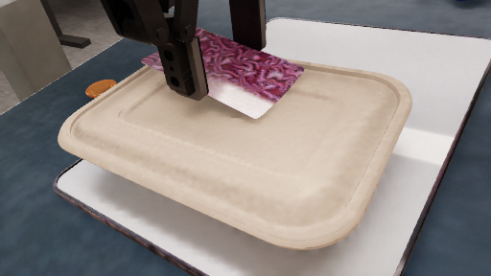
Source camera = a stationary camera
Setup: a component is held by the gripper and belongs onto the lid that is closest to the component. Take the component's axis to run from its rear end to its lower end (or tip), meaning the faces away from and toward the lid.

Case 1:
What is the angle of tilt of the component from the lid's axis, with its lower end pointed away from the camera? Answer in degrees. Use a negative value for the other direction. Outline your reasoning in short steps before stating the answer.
Lower end at (224, 68)
10 mm back along its center line: (224, 54)
If it were straight, that would be at (221, 54)
The difference has a component of 1.1 px toward the camera
At about 0.7 px/mm, that's 1.1 / 0.7 = 1.6 mm
Its rear end leans asin(1.6 / 10) = 9° that way, so its lower end points away from the camera
=> 9
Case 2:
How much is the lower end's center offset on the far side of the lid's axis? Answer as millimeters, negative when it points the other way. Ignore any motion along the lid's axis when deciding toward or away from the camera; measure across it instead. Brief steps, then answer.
Lower end at (224, 68), lid at (227, 110)
Gap along the axis ≈ 11.0 mm
Pushed straight on, it lands at (227, 83)
Its miss has a component of 26.0 px away from the camera
Scale that way ≈ 0.83 px/mm
Offset = 26.0 / 0.83 = 31.3 mm
=> 31.3
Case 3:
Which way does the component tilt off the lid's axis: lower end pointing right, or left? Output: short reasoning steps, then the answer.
Lower end at (224, 68)
10 mm back along its center line: (224, 54)
If it were straight, that would be at (221, 54)
The difference has a component of 3.0 px right
At about 1.63 px/mm, that's 3.0 / 1.63 = 1.8 mm
Its rear end leans asin(1.8 / 10) = 10° that way, so its lower end points left
=> Left
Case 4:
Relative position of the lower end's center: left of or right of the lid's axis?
Right
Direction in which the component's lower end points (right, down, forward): [-0.05, 0.71, 0.71]
